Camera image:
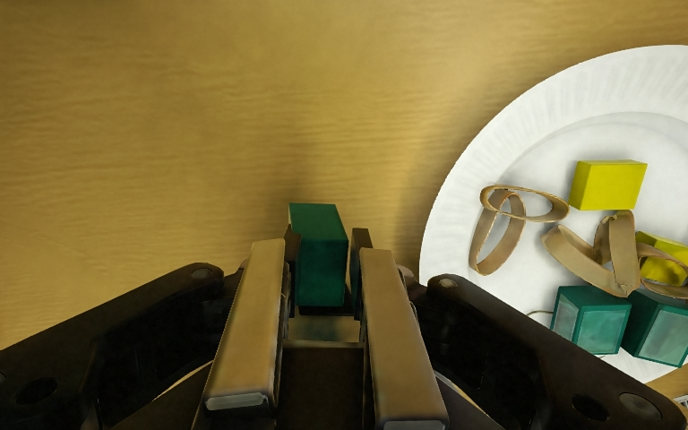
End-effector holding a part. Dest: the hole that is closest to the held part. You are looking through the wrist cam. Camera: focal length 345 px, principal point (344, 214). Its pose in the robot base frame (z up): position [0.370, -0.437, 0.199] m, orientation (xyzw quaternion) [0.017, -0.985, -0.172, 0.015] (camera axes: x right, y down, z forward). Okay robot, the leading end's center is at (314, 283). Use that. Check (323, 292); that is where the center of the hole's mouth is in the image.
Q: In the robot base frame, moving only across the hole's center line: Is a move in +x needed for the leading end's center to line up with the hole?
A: no
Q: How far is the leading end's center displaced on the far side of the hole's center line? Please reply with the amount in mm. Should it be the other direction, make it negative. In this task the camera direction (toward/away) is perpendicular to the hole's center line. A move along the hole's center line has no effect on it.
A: -0.5
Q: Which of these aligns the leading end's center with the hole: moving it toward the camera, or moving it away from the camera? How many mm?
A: away, 0.5 mm
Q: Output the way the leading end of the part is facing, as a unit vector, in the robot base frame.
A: [0.00, 0.99, -0.17]
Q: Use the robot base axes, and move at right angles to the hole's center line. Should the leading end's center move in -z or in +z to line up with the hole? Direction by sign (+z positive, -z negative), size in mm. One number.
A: -0.7
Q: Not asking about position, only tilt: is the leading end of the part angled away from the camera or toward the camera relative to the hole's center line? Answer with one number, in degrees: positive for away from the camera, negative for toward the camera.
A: 9.7
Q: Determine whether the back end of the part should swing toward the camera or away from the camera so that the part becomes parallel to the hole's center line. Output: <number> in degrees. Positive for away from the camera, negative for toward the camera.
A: 9.7
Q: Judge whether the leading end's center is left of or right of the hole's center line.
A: left
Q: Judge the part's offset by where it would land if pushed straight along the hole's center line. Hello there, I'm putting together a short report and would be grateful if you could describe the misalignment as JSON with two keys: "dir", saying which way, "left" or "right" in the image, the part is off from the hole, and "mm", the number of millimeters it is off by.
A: {"dir": "left", "mm": 4.5}
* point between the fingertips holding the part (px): (328, 247)
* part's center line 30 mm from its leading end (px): (314, 229)
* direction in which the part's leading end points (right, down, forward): [-0.04, 0.87, 0.49]
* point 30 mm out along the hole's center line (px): (325, 234)
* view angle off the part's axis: 49.2 degrees
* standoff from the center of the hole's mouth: 5.4 mm
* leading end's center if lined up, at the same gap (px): (323, 282)
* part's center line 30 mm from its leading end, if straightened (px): (315, 223)
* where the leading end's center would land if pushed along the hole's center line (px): (314, 293)
